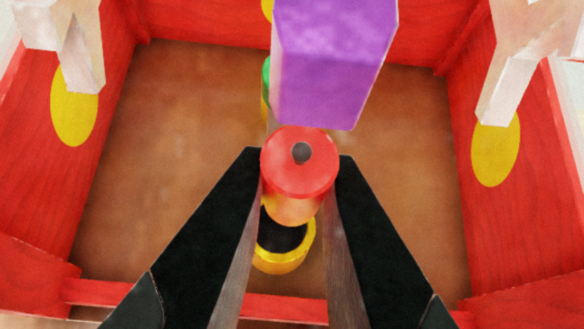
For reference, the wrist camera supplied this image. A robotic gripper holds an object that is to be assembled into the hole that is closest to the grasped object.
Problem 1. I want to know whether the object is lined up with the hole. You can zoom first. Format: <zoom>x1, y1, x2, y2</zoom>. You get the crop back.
<zoom>160, 50, 410, 300</zoom>
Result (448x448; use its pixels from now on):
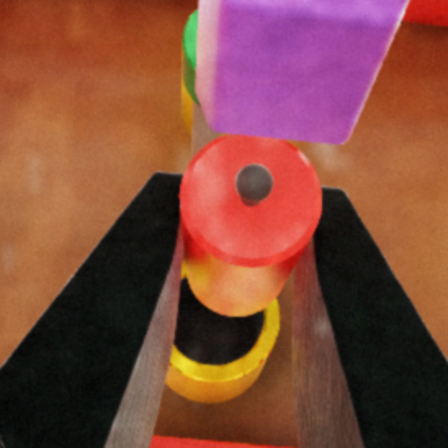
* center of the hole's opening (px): (214,314)
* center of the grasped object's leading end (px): (236,267)
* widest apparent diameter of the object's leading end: 100 px
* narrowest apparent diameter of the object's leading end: 97 px
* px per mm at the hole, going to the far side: 6.4
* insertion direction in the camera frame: [-0.07, 0.43, 0.90]
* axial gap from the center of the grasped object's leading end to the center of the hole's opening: 11 mm
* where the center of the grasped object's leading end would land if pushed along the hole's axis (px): (231,291)

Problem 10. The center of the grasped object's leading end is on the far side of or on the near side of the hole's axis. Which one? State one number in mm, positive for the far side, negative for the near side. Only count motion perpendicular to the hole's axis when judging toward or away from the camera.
4

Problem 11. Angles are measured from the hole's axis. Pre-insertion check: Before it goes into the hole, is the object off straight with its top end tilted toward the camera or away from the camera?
Its top end is tilted 8° toward the camera.
